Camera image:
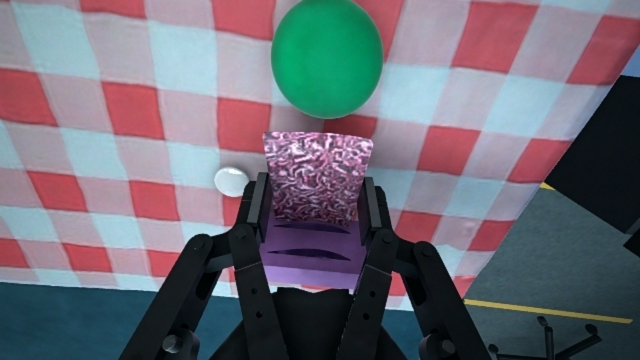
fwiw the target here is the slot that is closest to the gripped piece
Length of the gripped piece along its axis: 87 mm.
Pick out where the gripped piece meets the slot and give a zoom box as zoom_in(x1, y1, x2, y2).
zoom_in(210, 90, 390, 270)
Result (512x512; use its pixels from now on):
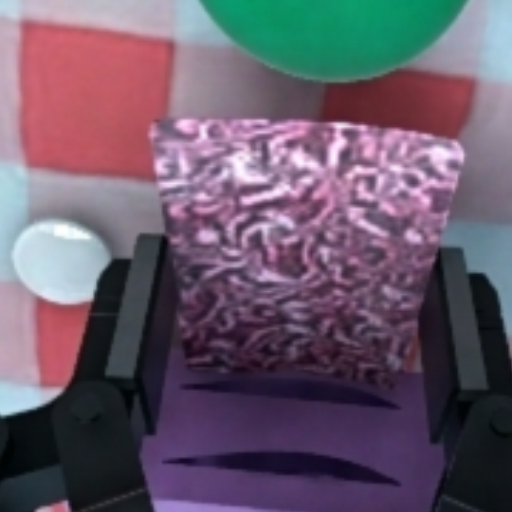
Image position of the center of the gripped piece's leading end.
(292, 377)
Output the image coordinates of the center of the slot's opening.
(290, 388)
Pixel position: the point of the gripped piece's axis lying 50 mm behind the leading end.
(300, 257)
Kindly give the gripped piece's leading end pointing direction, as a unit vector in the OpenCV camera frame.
[-0.05, 0.64, 0.77]
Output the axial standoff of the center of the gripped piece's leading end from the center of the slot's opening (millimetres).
1 mm
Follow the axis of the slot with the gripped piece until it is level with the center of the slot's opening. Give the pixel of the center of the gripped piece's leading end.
(292, 379)
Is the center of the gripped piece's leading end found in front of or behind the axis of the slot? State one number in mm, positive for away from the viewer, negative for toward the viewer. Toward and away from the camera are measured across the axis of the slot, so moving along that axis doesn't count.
3
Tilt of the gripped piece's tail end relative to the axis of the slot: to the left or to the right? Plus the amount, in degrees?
Left, 1°
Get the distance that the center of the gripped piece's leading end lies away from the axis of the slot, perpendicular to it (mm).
3 mm
